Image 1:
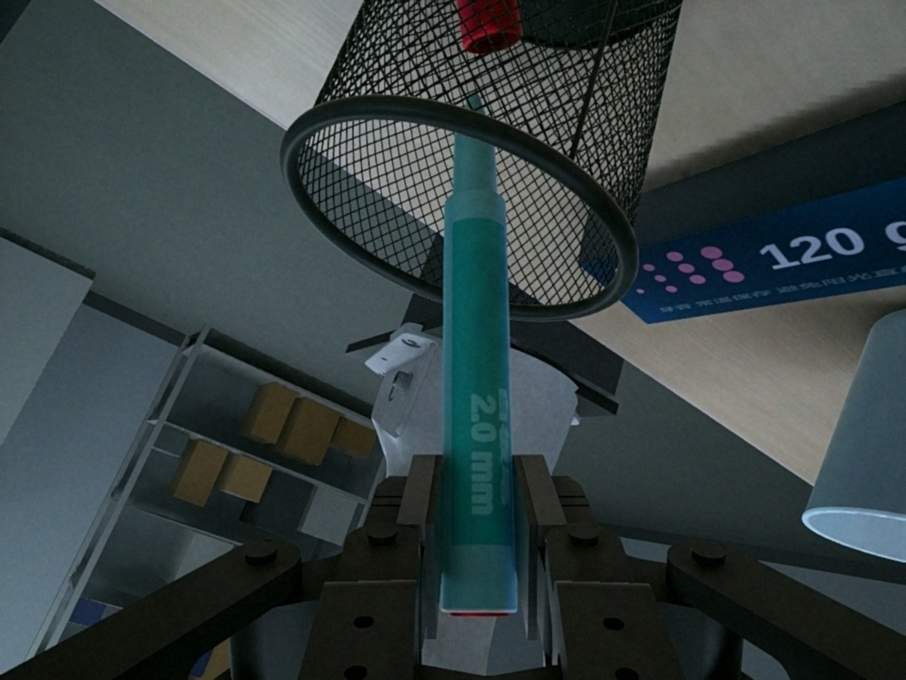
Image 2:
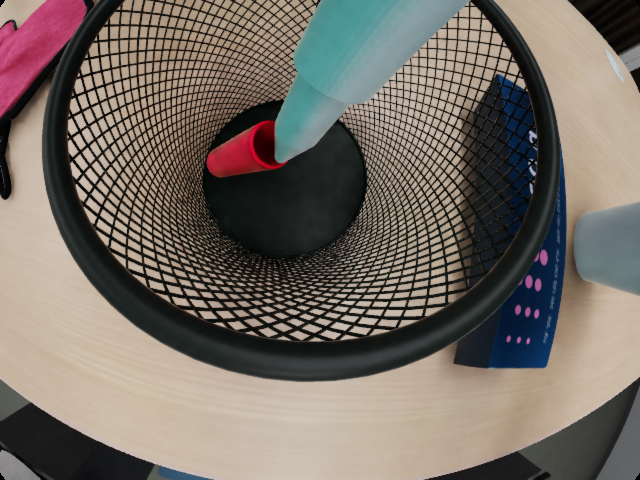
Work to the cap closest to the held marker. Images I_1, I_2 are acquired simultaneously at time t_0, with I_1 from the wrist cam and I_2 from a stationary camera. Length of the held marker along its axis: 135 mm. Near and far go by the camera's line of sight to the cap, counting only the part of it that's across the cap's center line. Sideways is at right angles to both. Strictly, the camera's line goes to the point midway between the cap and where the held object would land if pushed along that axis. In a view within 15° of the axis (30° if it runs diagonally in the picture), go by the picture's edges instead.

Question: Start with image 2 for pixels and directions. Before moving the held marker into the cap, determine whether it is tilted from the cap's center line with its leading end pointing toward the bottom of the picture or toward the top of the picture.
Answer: down
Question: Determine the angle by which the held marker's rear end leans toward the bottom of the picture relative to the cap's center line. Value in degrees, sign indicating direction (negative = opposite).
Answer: -24
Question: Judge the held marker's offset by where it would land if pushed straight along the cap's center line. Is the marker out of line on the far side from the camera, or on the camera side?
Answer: On the camera side, 7 mm.
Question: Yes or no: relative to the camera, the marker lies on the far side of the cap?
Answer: No
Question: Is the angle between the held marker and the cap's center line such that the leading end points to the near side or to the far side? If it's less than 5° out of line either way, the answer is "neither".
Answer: far side
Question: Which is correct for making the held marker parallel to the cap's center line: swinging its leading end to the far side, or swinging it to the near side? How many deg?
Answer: near side, 11°
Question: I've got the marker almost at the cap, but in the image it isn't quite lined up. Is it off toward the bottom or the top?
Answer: bottom
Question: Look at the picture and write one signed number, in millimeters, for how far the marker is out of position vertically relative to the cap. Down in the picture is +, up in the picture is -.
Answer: +5 mm
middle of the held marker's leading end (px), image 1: [473, 95]
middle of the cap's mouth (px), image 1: [493, 43]
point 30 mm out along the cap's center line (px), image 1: [512, 153]
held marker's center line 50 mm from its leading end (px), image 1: [475, 255]
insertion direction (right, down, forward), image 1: [-0.18, -0.98, -0.05]
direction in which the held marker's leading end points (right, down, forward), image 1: [0.00, -0.93, 0.36]
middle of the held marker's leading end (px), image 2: [280, 158]
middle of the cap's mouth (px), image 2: [272, 144]
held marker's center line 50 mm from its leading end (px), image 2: [381, 8]
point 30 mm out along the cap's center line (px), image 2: [341, 124]
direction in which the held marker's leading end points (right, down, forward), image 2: [-0.39, 0.20, 0.90]
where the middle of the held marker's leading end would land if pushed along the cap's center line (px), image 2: [258, 164]
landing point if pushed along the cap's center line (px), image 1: [466, 54]
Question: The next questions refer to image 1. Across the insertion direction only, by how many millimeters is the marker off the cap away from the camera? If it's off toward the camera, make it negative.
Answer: +4 mm
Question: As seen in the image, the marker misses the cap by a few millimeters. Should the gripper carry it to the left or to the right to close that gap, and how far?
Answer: To the right, 8 mm
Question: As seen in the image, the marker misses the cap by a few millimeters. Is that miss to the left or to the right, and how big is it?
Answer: To the left, 8 mm
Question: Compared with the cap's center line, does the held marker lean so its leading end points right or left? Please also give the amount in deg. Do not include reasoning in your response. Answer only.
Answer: right, 7°
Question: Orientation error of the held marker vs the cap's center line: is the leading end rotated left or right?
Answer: right
